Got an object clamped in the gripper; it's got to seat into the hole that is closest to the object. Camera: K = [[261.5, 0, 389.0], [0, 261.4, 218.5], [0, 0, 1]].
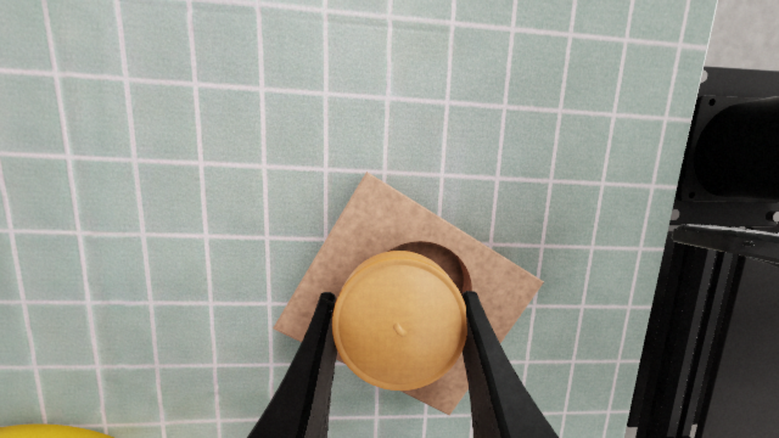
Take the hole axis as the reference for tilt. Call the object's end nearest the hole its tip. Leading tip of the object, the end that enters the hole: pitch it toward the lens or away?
Toward the lens
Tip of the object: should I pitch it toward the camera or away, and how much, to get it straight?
Toward, 6.6°
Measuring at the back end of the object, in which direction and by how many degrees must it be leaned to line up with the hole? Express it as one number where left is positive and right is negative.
-2.3°
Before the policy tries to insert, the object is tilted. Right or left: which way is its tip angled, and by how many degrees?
Right, 2.3 degrees
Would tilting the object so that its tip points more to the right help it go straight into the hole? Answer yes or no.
no
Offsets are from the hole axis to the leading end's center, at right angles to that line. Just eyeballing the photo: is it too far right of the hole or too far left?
It's too far left.
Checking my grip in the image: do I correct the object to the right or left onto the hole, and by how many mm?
Right, 12.7 mm
